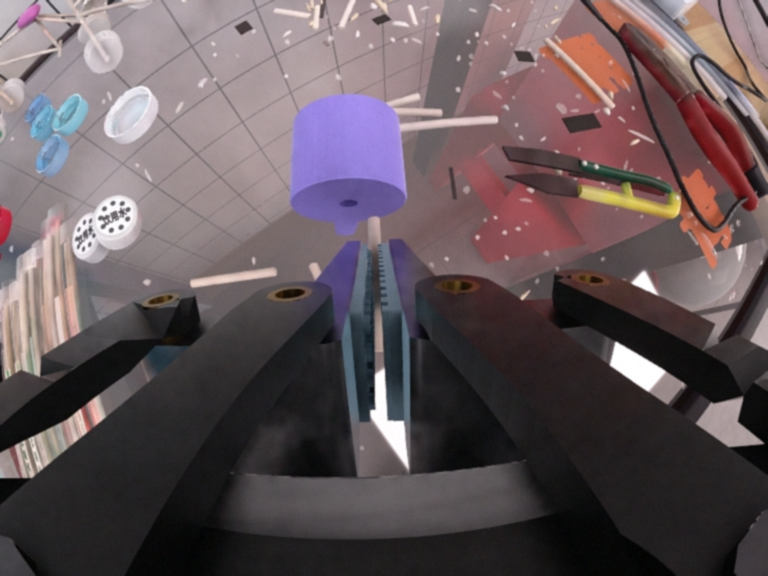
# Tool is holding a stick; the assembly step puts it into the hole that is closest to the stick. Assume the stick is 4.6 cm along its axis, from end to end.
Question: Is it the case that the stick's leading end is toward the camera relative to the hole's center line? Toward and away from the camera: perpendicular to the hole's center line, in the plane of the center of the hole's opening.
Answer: Yes
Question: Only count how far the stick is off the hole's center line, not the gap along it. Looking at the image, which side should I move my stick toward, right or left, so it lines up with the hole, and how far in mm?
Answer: Left, 8.7 mm
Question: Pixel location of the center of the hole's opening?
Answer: (348, 203)
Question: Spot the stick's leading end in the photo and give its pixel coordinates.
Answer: (373, 217)
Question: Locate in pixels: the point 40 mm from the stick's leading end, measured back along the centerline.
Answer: (379, 333)
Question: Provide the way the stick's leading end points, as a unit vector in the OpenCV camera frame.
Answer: [-0.05, -0.99, 0.16]
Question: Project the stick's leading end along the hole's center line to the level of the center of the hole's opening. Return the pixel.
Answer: (372, 198)
